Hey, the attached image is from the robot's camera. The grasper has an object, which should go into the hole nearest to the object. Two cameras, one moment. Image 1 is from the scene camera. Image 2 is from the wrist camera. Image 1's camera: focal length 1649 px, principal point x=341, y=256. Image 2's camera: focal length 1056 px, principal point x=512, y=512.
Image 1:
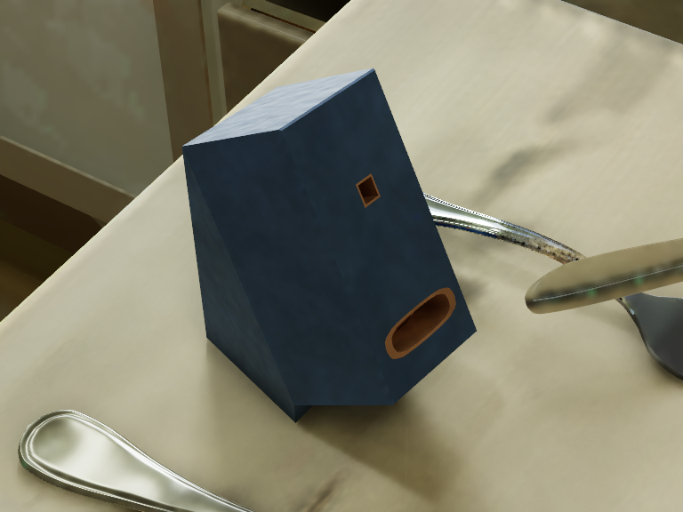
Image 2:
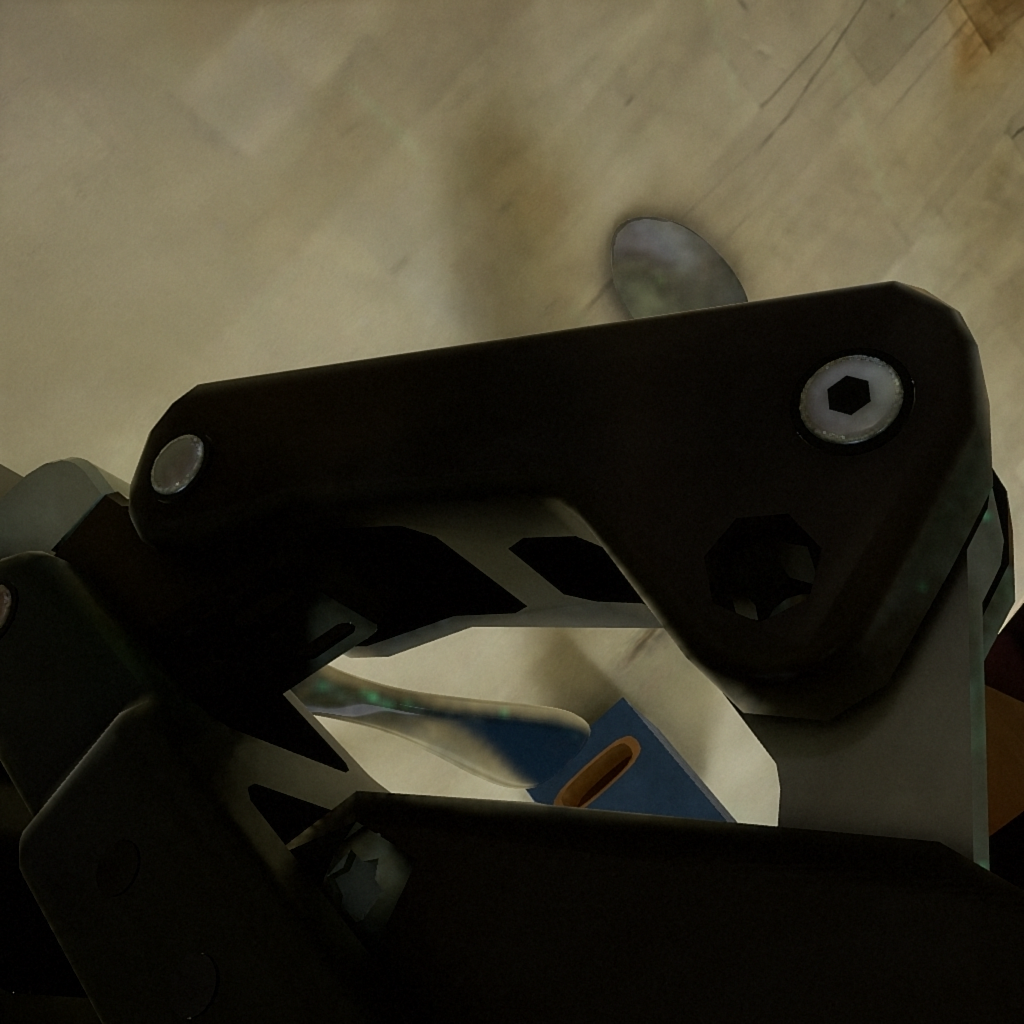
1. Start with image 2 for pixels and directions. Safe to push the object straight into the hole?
Not yet. Tilt the object's tail end 8 degrees toward the top of the picture, pivoting on its leading end. Move the object 6.8 mm to the left and 5.0 mm toward the top of the picture. Then slide it straight in.
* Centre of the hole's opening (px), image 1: x=421, y=322
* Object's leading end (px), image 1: x=533, y=293
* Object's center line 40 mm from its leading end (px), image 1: x=674, y=261
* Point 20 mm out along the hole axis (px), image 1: x=479, y=319
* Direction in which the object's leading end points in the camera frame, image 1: [-0.73, 0.20, 0.66]
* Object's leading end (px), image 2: x=566, y=756
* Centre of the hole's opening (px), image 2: x=596, y=776
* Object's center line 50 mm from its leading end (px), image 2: x=475, y=734
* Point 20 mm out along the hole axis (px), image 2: x=572, y=760
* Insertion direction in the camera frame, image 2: [0.40, 0.42, 0.81]
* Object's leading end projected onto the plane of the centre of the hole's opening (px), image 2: x=620, y=791
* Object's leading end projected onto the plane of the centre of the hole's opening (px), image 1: x=404, y=300
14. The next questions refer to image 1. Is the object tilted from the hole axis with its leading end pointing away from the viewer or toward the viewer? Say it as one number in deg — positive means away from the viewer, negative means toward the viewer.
-3
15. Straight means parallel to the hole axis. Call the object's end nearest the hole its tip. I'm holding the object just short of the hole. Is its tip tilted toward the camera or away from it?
Toward the camera.
